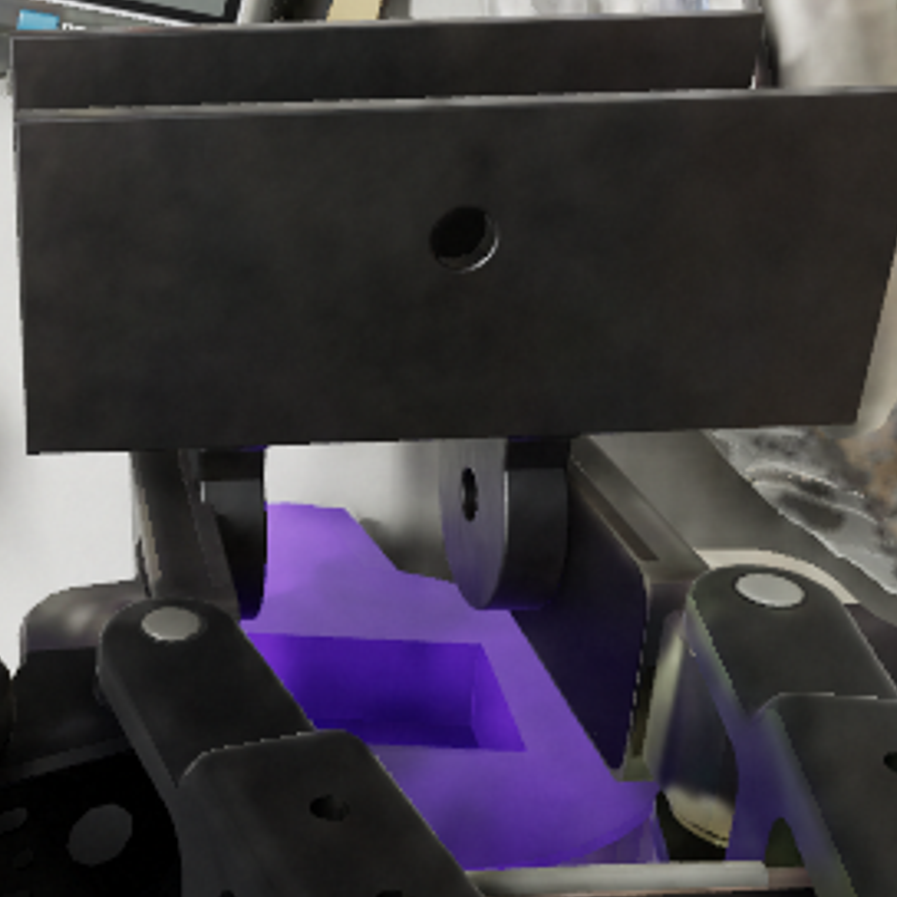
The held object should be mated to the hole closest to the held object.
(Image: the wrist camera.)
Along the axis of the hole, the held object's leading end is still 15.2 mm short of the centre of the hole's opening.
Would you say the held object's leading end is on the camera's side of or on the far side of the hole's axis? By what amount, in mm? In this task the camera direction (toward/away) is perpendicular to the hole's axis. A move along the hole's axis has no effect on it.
8.4 mm to the camera's side

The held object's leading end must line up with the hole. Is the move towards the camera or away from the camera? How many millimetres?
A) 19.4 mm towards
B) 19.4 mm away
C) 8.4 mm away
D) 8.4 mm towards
C

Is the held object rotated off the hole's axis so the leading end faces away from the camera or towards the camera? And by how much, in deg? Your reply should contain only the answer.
8.0° away

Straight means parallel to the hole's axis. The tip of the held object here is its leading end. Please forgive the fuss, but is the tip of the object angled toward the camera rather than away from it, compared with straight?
No

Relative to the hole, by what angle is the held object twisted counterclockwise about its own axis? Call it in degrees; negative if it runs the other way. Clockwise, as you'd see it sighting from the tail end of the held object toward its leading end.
+6.1

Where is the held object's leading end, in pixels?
(352, 596)

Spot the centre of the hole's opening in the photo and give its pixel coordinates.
(339, 686)

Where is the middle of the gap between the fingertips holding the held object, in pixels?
(350, 497)

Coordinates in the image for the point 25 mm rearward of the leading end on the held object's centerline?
(368, 386)

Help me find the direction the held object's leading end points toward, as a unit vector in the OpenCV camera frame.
[0.02, 0.89, 0.45]

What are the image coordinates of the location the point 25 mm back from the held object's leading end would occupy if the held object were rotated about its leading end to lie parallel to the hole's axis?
(373, 374)

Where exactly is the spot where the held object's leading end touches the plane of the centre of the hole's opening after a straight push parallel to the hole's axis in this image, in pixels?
(340, 721)
